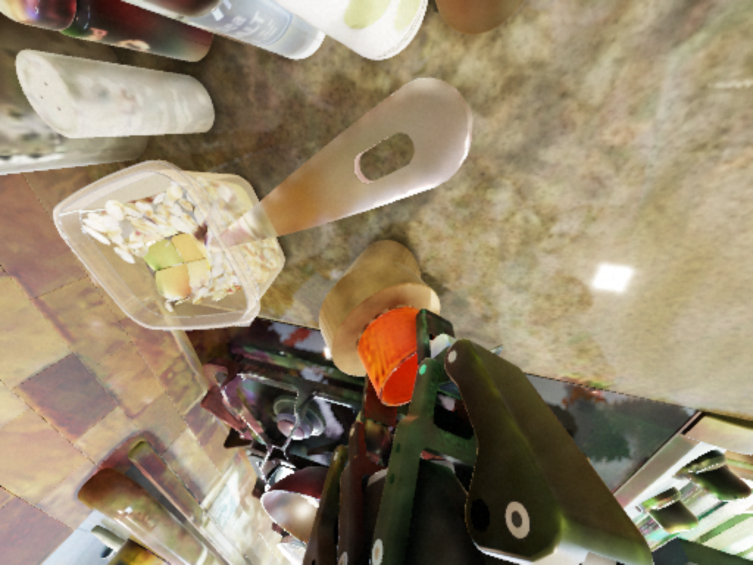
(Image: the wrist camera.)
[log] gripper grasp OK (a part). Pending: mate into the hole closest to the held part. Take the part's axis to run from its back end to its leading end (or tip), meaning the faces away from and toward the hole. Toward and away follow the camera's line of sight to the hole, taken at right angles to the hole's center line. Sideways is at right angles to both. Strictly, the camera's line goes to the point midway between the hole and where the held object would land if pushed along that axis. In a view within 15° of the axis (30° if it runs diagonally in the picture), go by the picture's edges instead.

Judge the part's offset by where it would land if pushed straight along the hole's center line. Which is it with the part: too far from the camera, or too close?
Too close to the camera, 8.7 mm.
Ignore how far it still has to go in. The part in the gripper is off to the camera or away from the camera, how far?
To the camera, 8.7 mm.
